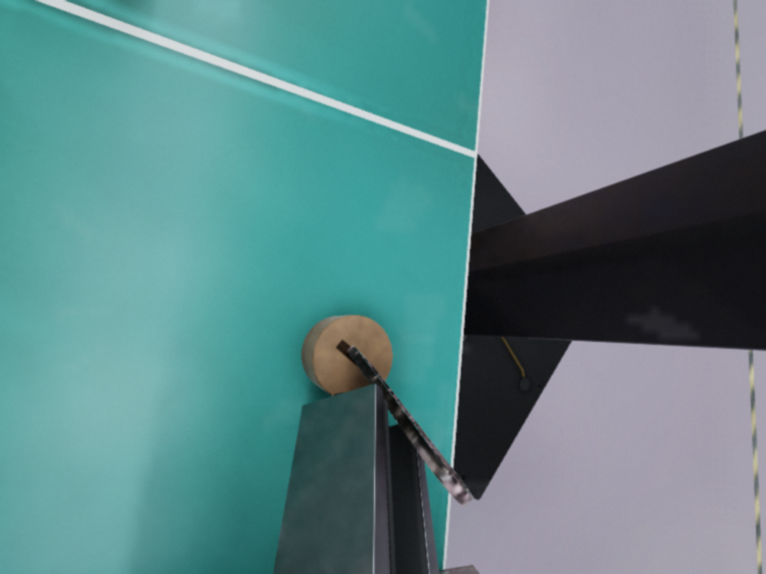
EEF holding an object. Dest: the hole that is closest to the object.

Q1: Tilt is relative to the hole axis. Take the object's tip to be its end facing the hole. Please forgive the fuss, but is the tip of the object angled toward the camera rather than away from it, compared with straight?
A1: Yes
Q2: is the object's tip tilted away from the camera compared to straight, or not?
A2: no
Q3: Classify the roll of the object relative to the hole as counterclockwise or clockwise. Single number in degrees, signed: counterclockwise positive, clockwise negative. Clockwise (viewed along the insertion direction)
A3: -3
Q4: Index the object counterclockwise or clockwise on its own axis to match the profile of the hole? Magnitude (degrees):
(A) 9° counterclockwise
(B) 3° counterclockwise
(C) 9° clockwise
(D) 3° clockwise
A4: B
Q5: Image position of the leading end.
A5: (360, 358)
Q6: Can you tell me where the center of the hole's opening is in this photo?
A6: (354, 357)
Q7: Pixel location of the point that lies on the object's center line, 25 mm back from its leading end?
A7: (397, 408)
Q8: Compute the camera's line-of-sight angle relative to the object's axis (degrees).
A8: 46
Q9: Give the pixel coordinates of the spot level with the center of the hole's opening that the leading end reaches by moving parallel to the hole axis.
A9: (353, 357)
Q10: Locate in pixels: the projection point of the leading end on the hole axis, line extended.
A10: (362, 359)
